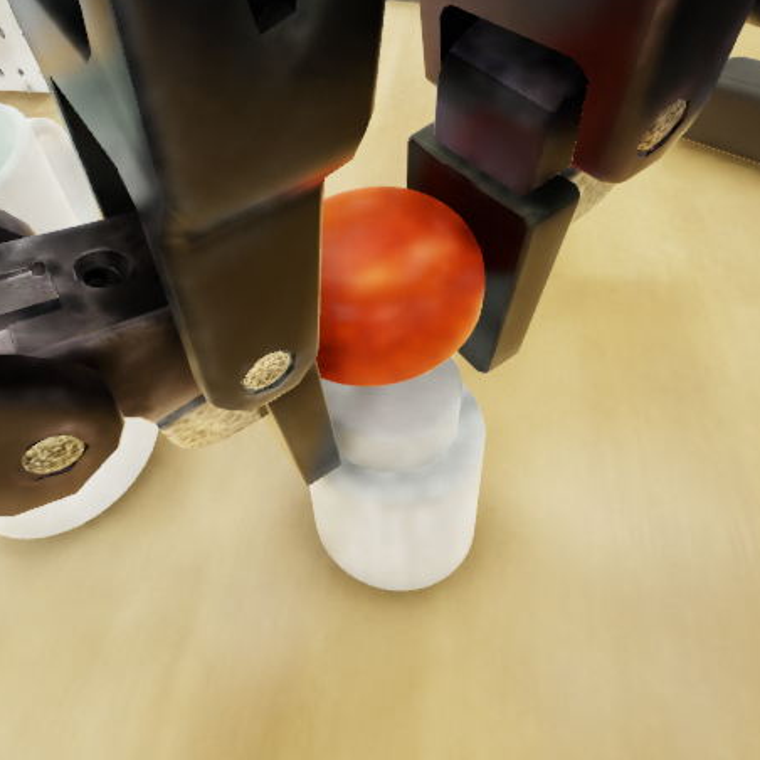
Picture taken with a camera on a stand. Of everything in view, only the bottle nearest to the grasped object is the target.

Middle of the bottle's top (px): (387, 379)
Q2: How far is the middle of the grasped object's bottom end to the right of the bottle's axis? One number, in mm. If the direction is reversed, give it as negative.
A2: -2.1
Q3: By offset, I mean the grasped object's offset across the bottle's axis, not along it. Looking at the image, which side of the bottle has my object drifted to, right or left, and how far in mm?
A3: Left, 2.1 mm
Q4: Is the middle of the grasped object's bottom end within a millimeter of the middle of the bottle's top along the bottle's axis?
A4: No
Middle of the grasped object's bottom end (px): (368, 297)
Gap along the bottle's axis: 13.6 mm
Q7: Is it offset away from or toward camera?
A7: Away
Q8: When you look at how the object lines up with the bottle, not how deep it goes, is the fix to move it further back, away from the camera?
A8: No
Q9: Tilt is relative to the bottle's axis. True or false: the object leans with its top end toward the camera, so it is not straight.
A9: True
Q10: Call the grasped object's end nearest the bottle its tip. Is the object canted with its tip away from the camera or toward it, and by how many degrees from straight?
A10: Tip away from the camera, 10°
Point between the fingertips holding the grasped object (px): (379, 379)
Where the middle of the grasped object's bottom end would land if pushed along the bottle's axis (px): (372, 357)
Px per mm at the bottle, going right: 6.6
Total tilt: 10°
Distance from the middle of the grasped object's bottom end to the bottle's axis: 5.1 mm
